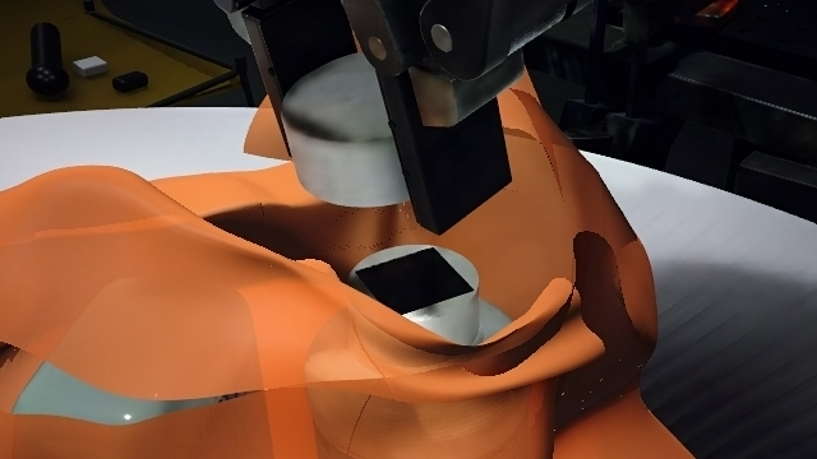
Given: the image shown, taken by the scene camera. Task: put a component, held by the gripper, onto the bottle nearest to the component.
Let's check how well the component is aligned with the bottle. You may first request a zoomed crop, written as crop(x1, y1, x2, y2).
crop(210, 69, 600, 459)
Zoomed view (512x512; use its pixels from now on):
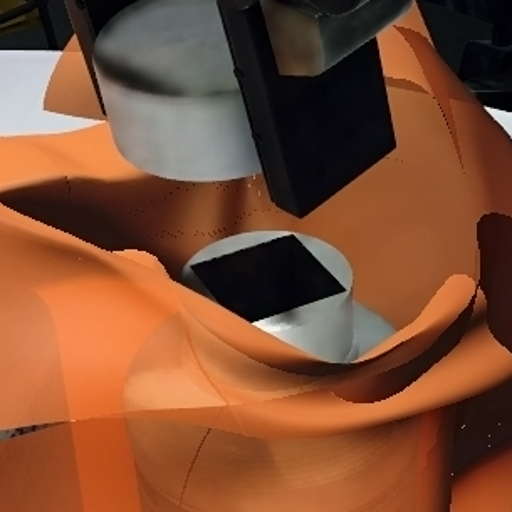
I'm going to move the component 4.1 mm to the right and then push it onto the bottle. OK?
Not yet. Tilt the component's upper end 6 deg to the right and 4 deg away from the viewer, pivoting on its leading end. Then make that move, and slide it straight on.
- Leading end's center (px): (230, 110)
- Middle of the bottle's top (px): (265, 278)
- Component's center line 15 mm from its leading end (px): (214, 30)
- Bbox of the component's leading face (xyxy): [112, 49, 348, 181]
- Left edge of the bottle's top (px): (177, 284)
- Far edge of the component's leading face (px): (226, 52)
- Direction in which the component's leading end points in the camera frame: [0.15, 0.79, 0.59]
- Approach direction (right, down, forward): [0.05, 0.84, 0.54]
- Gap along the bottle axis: 33.8 mm
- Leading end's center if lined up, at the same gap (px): (255, 110)
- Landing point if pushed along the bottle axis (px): (242, 279)
